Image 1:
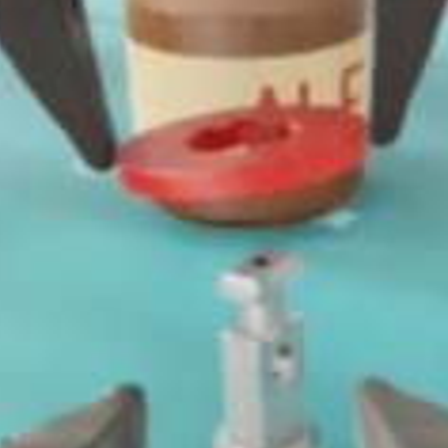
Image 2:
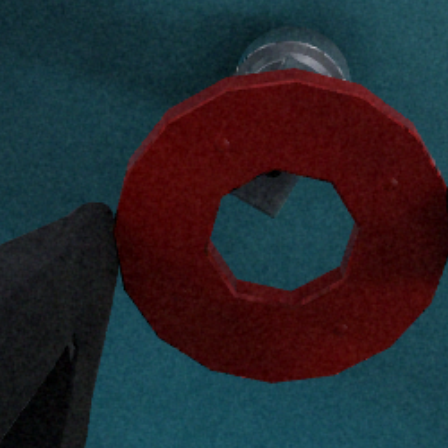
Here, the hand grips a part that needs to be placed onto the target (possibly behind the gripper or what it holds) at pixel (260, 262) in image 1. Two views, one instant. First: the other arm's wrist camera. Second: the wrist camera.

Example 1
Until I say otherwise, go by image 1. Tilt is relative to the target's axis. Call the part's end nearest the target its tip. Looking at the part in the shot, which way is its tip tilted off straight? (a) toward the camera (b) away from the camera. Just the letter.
a

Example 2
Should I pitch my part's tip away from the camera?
Yes.

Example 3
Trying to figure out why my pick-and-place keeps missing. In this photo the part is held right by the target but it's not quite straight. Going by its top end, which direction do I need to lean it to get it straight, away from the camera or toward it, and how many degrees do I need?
Toward the camera, 7.3°

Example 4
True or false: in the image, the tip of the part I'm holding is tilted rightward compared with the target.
True

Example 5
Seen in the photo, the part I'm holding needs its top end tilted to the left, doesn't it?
No

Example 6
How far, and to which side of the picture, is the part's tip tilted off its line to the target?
5.3° to the right

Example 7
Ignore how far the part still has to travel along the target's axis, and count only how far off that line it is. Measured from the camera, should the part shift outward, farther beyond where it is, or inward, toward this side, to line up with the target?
Inward

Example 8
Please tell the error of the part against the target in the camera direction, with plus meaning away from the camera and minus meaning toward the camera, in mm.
+2.2 mm

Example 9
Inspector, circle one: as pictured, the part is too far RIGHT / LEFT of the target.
Left

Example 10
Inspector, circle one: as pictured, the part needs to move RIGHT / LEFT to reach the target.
Right

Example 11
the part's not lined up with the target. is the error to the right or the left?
to the left
